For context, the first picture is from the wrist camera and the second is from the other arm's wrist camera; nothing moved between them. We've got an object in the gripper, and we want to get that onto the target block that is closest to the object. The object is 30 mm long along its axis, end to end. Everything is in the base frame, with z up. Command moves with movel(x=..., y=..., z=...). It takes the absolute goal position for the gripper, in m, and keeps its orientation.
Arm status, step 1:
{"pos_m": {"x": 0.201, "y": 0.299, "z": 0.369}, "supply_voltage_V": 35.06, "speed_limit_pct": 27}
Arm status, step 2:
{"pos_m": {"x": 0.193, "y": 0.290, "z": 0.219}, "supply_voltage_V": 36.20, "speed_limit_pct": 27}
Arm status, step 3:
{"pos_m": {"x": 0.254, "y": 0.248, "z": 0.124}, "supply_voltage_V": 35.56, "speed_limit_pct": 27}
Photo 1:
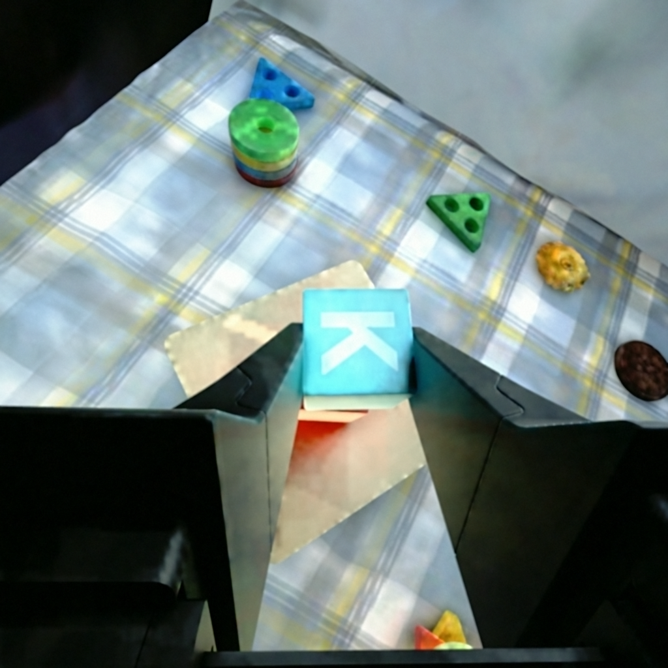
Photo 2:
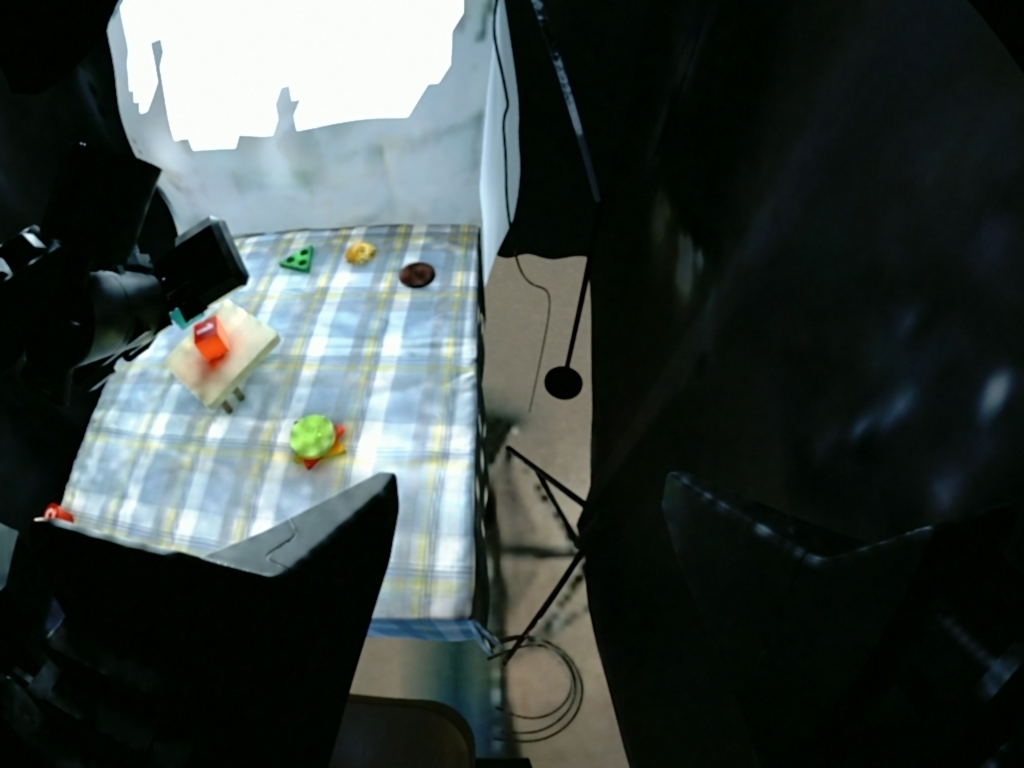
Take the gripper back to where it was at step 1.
movel(x=0.201, y=0.299, z=0.369)
